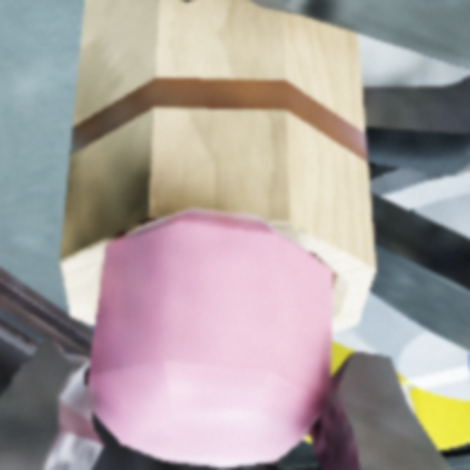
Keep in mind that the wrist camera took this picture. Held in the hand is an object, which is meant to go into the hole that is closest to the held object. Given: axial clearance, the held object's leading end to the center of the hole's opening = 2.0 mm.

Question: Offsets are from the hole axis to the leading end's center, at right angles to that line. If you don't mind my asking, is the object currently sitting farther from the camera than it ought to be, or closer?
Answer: closer
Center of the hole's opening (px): (214, 295)
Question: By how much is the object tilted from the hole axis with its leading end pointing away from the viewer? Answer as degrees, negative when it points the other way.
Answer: -2
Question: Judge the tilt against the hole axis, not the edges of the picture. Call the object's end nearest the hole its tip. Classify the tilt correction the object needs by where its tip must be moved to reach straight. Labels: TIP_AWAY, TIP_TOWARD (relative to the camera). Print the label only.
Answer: TIP_AWAY
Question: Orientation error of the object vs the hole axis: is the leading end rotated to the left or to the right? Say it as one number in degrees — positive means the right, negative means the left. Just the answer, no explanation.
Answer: +3
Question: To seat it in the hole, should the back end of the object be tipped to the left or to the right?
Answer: right
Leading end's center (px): (216, 244)
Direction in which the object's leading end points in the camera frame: [0.10, -0.86, 0.50]
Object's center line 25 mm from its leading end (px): (201, 443)
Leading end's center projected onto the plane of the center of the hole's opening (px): (216, 230)
